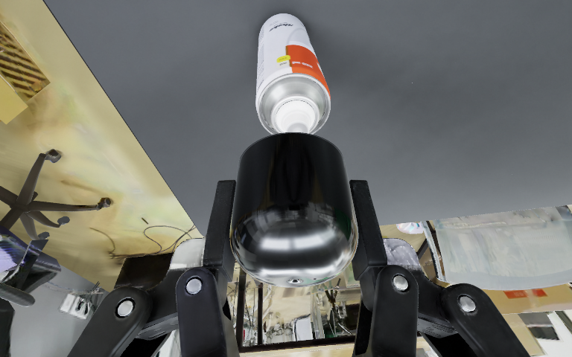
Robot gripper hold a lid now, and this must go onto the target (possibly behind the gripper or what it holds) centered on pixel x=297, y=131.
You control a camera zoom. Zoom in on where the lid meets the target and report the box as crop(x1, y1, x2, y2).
crop(190, 100, 400, 310)
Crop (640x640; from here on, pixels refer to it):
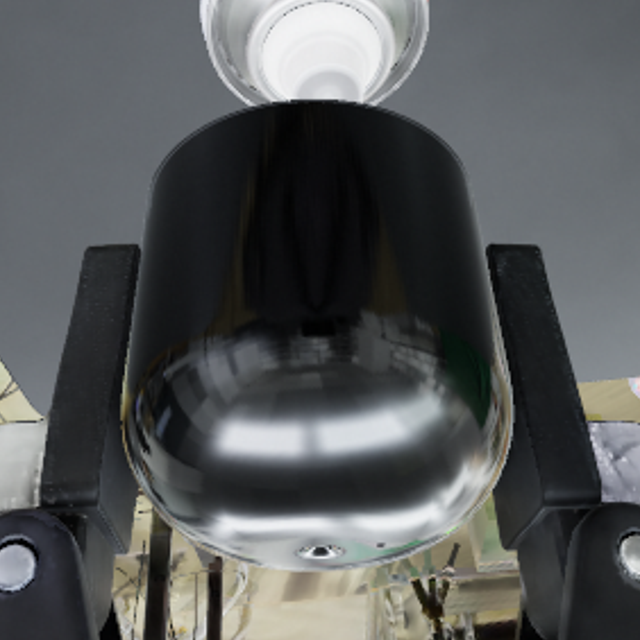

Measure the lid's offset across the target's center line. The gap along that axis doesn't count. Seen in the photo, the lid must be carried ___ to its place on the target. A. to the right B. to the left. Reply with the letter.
A

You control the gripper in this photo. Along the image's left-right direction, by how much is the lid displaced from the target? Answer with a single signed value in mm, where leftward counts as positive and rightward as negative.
+6 mm

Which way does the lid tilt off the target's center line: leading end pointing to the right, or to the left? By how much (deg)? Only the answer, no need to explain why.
Right, 4°

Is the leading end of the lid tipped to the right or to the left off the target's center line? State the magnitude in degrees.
Right, 4°

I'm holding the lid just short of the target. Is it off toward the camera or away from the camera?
It's off toward the camera.

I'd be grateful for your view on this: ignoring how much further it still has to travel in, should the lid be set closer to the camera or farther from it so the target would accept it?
farther

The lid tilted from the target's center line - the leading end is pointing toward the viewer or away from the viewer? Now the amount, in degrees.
Toward, 6°

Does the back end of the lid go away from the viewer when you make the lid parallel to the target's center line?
No
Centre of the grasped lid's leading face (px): (309, 218)
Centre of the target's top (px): (327, 97)
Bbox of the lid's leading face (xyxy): [147, 97, 473, 304]
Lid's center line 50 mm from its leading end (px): (319, 531)
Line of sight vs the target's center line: 36°
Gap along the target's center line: 38 mm
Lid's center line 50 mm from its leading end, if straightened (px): (341, 513)
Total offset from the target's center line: 7 mm
